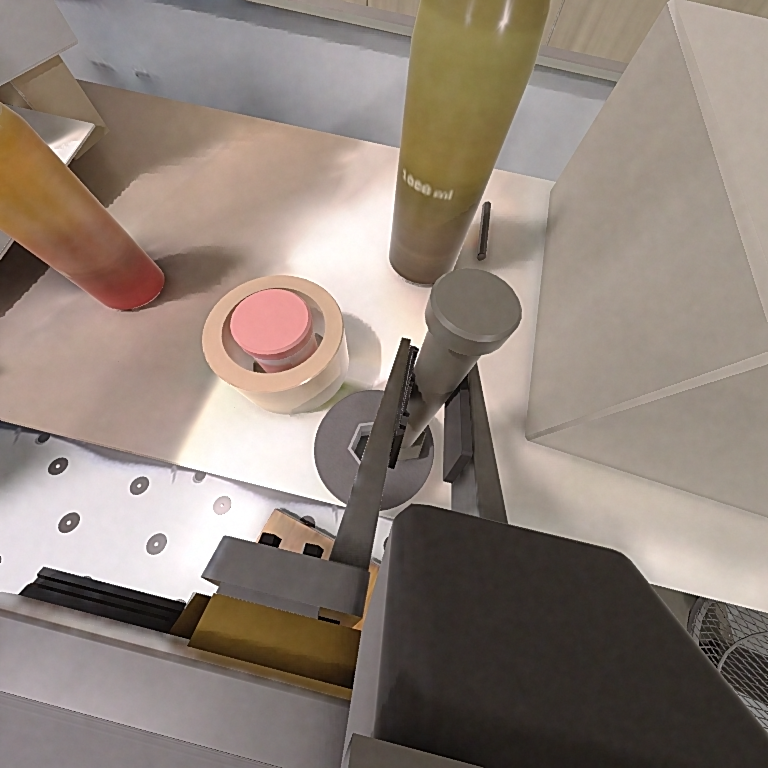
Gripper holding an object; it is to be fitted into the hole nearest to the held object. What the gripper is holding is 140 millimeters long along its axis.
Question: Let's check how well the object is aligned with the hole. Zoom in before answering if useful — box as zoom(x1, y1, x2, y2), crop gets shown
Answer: zoom(320, 330, 490, 500)
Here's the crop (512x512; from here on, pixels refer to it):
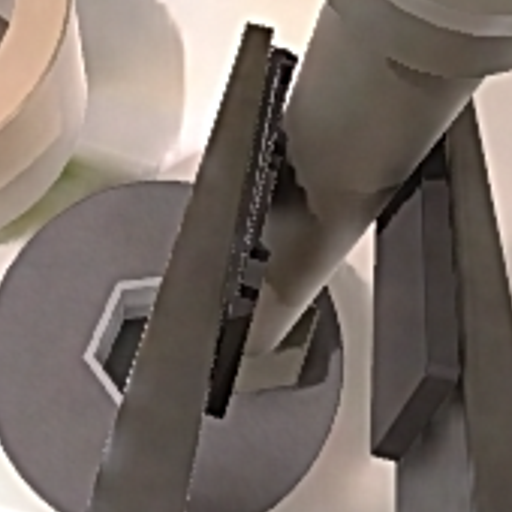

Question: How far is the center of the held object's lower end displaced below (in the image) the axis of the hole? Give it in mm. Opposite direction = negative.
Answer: -2.7

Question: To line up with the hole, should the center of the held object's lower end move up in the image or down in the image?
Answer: down

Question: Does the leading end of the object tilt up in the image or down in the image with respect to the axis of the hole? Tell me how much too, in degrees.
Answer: 1° down
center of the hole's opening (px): [165, 346]
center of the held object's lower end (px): [244, 326]
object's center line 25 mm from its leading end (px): [261, 298]
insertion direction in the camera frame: [-0.07, 0.40, 0.91]
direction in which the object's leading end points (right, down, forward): [-0.08, 0.42, 0.91]

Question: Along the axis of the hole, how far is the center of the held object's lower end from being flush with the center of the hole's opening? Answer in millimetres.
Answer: Unclear from nearly end-on: roughly 0 to 20 mm. A side view would help.
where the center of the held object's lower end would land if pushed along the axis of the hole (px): [239, 336]
